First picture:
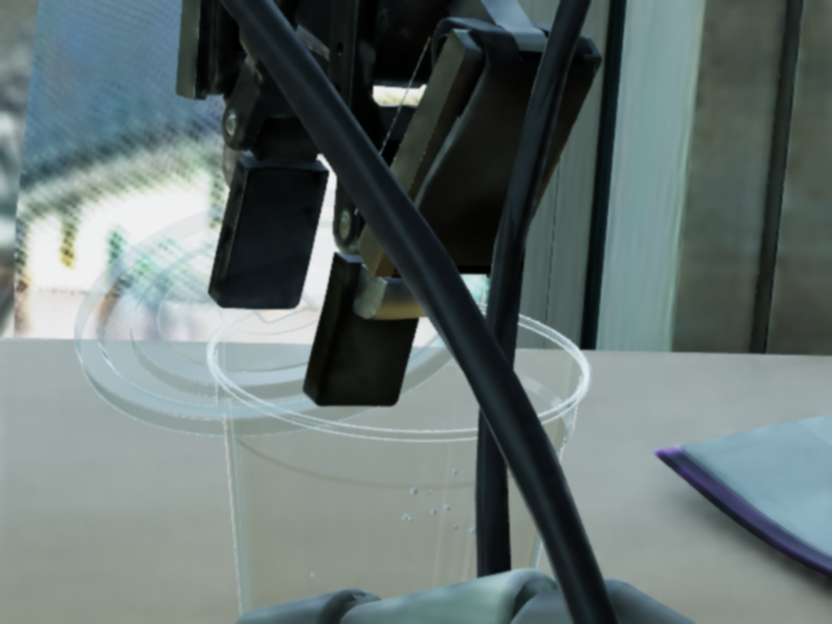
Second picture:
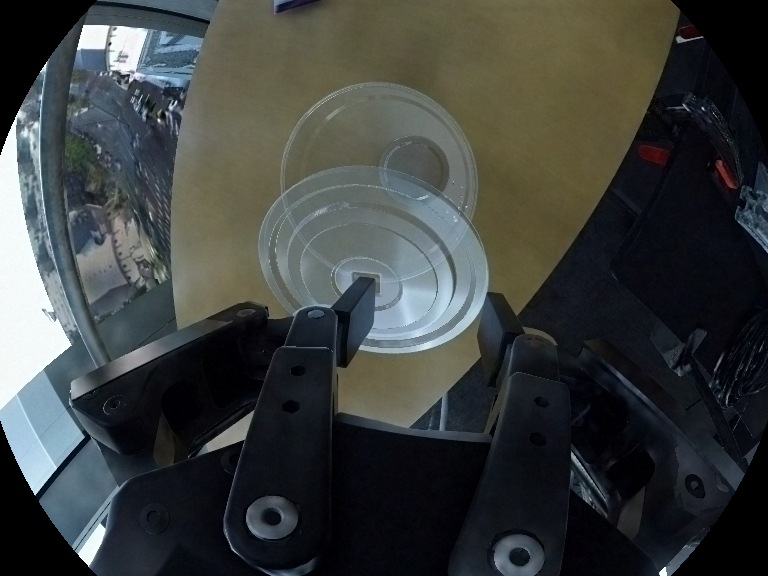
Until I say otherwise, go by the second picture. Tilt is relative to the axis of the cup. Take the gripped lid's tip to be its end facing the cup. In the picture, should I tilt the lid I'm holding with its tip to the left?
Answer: No
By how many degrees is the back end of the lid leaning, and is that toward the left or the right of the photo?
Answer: 5°, toward the right.
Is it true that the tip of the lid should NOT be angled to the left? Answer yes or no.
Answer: yes
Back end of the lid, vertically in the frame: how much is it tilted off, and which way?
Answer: 16°, down
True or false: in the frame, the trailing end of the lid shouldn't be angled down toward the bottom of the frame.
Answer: True
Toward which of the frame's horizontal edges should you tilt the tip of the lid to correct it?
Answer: Toward the bottom edge
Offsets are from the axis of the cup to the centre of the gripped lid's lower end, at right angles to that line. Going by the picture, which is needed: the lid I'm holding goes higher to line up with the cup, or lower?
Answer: higher
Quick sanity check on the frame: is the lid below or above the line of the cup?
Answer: Below
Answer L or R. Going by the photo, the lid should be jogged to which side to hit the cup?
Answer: L
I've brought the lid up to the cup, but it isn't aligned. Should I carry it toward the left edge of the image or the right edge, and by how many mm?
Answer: The left edge, 5.5 mm
